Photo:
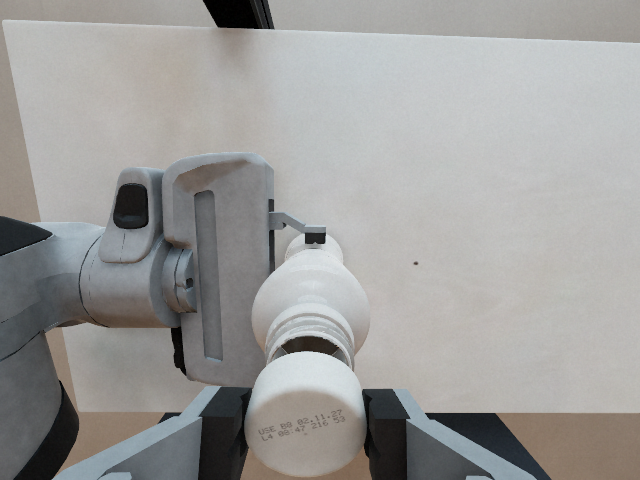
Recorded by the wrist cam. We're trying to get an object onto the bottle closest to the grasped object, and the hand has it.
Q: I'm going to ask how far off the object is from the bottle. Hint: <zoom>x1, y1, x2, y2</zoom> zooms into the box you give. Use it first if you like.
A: <zoom>230, 290, 400, 460</zoom>
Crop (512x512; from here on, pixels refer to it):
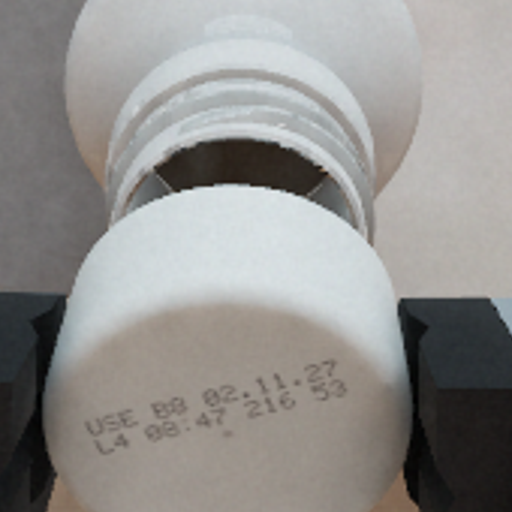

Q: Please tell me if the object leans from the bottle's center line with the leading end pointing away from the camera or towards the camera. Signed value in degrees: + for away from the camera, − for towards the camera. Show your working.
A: If it were straight, the object would be seen about 45° from end-on
It's seen about 49° from end-on
Its tail end leans 49 - 45 = 4° away from the camera, so its leading end points towards the camera
So: -4

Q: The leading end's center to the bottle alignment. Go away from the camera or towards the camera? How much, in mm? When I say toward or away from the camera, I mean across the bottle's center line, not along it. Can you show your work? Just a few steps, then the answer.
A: Leading end at (233, 319), bottle at (237, 247)
Gap along the axis ≈ 6.4 mm
Pushed straight on, it lands at (235, 276)
Its miss has a component of 28.8 px away from the camera
Scale that way ≈ 6.9 px/mm
Offset = 28.8 / 6.9 = 4.2 mm
So: 4.2 mm towards
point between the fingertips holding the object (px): (232, 352)
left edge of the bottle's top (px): (106, 243)
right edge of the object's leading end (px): (394, 325)
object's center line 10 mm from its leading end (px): (228, 408)
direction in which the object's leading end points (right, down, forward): [0.00, -0.24, 0.97]
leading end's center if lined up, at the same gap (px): (235, 288)
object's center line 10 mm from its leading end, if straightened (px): (229, 402)
